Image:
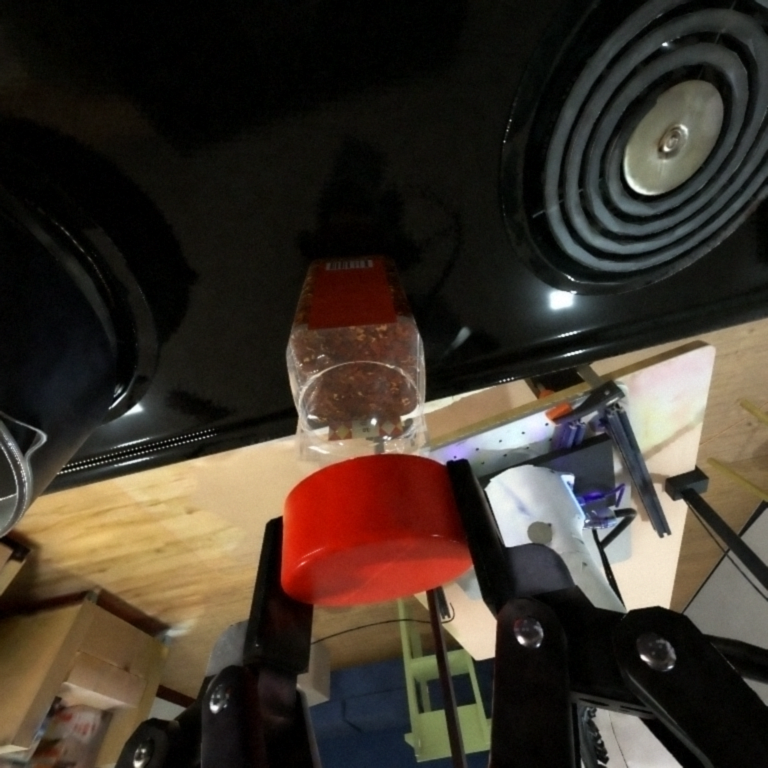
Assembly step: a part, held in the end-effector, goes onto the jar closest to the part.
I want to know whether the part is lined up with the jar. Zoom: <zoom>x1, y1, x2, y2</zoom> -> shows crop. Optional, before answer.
<zoom>200, 330, 520, 650</zoom>
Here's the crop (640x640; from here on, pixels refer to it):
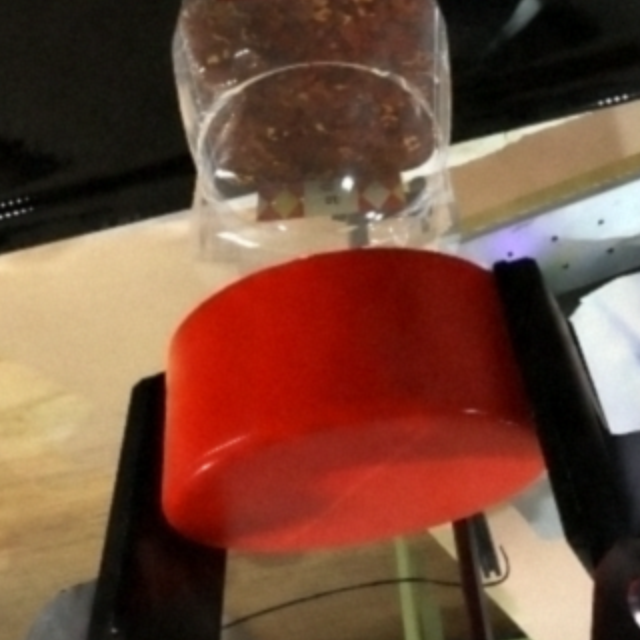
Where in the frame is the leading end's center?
[347, 346]
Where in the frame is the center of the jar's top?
[327, 244]
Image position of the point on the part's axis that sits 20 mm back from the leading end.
[365, 479]
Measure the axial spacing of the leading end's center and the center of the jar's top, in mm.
21.5 mm
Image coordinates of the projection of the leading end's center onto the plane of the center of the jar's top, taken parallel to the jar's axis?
[339, 245]
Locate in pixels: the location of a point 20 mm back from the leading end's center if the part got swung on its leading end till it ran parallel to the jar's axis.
[357, 471]
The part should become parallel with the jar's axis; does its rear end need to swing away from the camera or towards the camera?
Towards
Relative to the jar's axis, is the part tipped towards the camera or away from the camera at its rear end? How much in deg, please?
Away, 9°
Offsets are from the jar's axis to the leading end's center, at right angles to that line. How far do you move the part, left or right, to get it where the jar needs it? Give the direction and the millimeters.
2.2 mm left
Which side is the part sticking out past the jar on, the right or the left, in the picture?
right
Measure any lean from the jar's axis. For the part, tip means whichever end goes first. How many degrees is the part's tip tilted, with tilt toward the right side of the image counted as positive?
-3°
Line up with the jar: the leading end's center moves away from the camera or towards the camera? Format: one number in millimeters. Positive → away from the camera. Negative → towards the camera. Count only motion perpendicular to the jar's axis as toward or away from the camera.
-0.8
